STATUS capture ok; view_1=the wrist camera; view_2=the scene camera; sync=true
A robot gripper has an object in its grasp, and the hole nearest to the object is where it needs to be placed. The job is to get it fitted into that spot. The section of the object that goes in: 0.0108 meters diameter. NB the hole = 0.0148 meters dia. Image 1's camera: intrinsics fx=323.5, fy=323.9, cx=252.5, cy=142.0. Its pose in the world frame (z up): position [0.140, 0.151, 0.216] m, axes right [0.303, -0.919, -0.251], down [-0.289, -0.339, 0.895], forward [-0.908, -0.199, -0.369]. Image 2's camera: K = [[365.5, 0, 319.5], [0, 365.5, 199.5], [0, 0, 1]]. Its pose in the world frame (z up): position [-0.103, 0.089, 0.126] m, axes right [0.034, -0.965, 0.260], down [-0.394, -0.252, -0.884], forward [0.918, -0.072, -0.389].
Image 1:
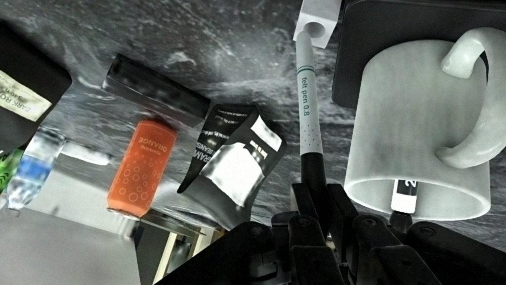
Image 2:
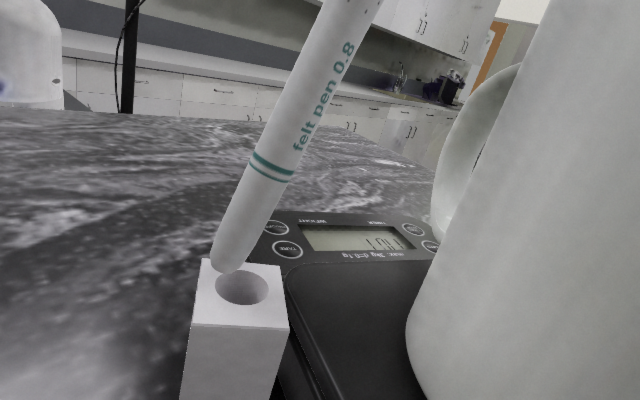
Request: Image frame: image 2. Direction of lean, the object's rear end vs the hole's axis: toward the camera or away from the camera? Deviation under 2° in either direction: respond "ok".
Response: Away
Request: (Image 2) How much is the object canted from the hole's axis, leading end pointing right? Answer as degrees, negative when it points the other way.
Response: -13
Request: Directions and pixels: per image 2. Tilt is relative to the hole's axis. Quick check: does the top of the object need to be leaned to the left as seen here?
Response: Yes.
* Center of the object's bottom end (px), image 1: (303, 33)
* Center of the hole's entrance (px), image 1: (314, 30)
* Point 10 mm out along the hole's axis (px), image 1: (311, 42)
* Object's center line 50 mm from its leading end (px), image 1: (308, 99)
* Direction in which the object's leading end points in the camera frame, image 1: [0.01, -0.91, 0.42]
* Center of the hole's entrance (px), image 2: (242, 286)
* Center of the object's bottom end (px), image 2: (221, 268)
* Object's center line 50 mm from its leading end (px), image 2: (307, 95)
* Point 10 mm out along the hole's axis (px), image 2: (249, 256)
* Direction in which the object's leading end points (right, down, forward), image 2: [-0.47, 0.85, 0.26]
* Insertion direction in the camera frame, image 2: [-0.26, 0.88, 0.39]
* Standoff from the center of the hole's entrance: 5 mm
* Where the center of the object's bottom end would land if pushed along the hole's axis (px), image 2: (218, 284)
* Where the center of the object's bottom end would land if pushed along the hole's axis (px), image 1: (304, 27)
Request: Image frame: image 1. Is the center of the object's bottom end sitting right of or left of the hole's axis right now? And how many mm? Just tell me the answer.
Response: Left, 6 mm
